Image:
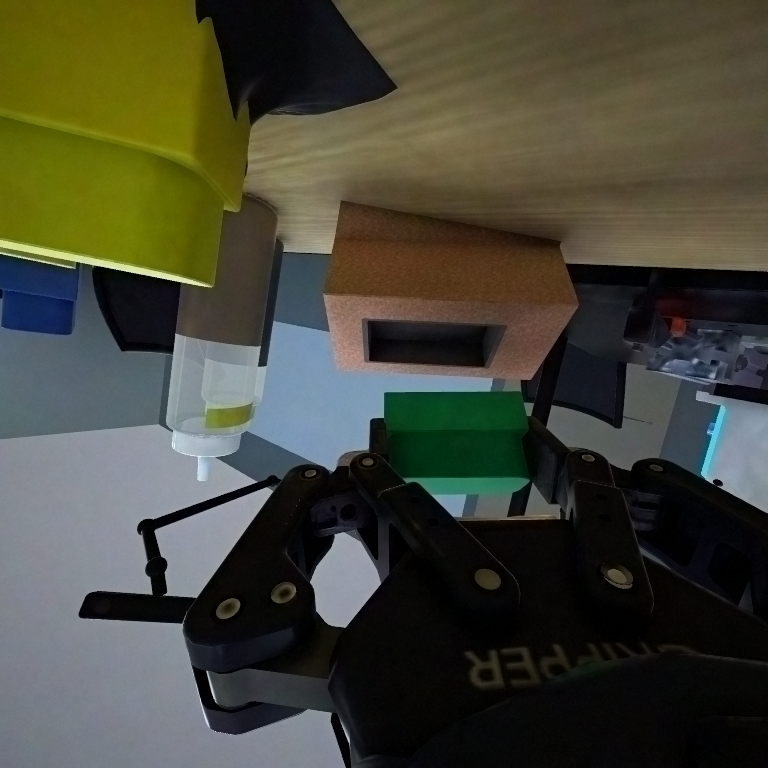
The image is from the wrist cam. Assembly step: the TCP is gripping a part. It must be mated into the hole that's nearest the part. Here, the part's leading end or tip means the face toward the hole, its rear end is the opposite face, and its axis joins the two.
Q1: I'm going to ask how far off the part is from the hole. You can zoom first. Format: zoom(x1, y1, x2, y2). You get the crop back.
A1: zoom(330, 260, 620, 550)
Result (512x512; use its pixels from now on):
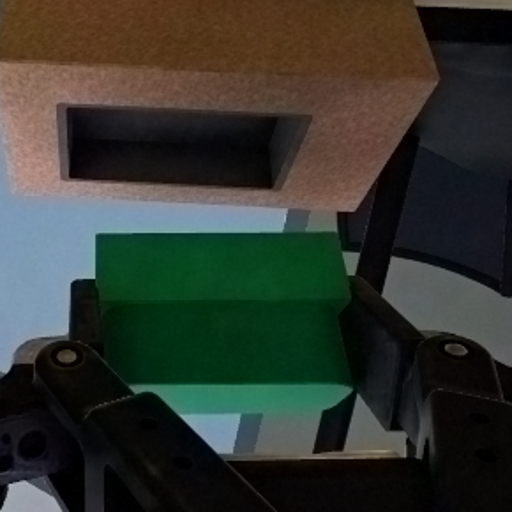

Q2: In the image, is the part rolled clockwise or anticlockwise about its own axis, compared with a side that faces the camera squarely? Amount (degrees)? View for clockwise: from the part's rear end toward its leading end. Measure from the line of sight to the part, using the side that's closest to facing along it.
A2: clockwise, 11.3°

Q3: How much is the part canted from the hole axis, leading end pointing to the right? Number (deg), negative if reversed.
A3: -3.2

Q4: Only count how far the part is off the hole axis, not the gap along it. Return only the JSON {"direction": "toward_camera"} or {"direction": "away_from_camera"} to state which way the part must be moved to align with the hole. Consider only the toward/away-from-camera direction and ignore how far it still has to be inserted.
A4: {"direction": "toward_camera"}

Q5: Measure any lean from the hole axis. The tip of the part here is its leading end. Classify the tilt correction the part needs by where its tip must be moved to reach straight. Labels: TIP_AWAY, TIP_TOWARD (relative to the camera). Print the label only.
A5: TIP_AWAY

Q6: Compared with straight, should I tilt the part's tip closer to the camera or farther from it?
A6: Farther from the camera.

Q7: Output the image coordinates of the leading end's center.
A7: [208, 260]

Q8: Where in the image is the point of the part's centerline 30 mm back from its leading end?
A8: [219, 365]

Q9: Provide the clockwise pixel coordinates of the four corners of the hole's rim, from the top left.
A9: [65, 106], [302, 118], [272, 188], [69, 178]

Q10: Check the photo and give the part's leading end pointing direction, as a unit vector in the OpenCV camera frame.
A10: [-0.01, -0.86, 0.51]

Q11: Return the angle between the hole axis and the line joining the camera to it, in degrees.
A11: 50.7°

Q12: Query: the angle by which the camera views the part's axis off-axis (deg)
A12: 63.3°

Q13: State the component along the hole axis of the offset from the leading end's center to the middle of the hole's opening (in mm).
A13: 32 mm

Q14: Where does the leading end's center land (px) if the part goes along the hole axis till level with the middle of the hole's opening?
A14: [203, 169]

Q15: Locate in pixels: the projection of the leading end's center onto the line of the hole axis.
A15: [178, 243]
